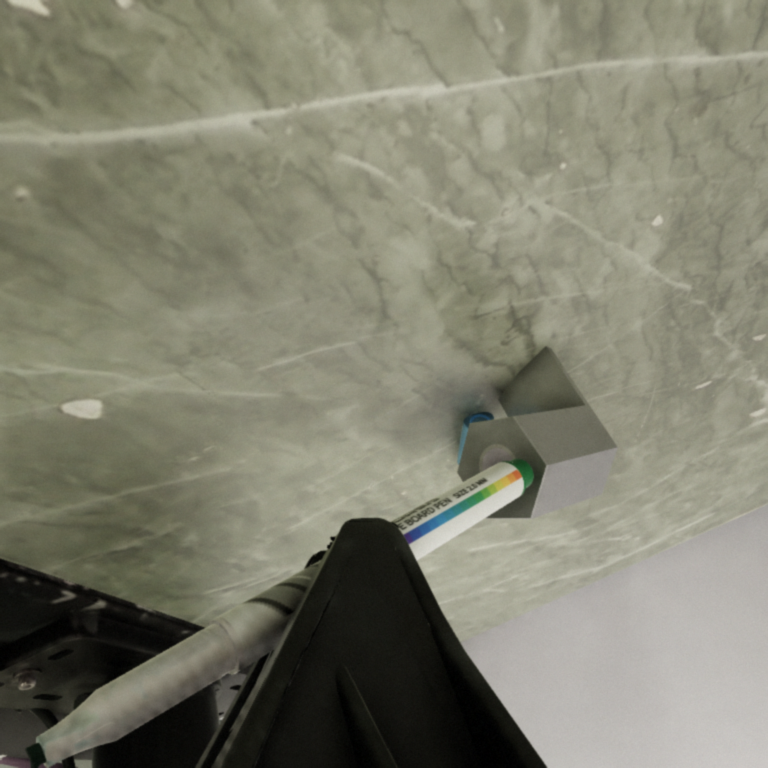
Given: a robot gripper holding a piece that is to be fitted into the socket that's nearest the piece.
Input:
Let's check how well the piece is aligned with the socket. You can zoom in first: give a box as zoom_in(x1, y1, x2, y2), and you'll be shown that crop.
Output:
zoom_in(410, 410, 610, 610)
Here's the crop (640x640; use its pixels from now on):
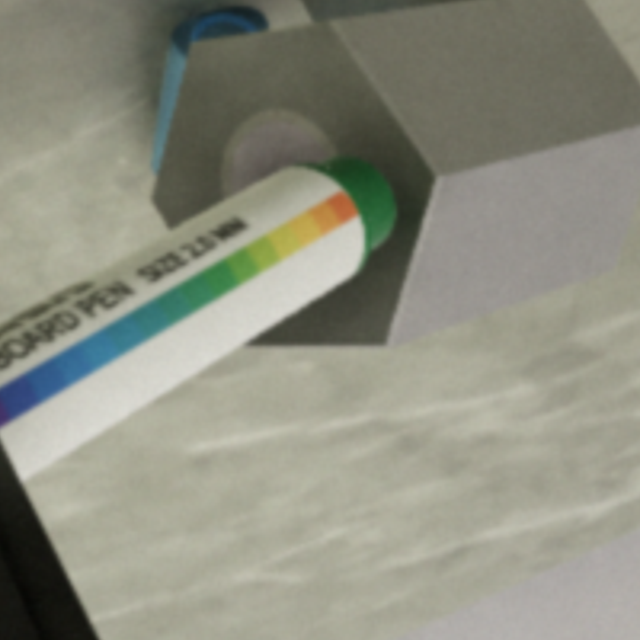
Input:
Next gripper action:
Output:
Tilt the piece's tail end 9° toward the top of the picture, pivoting on its leading end. Shift the piece 3 mm toward the top of the picture and 9 mm further from the camera. Then guide it straight in.
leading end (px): (354, 200)
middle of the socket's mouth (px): (283, 189)
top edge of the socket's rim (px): (265, 123)
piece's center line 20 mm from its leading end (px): (229, 273)
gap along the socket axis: 2 mm
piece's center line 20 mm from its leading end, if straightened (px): (213, 236)
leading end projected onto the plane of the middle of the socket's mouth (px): (367, 197)
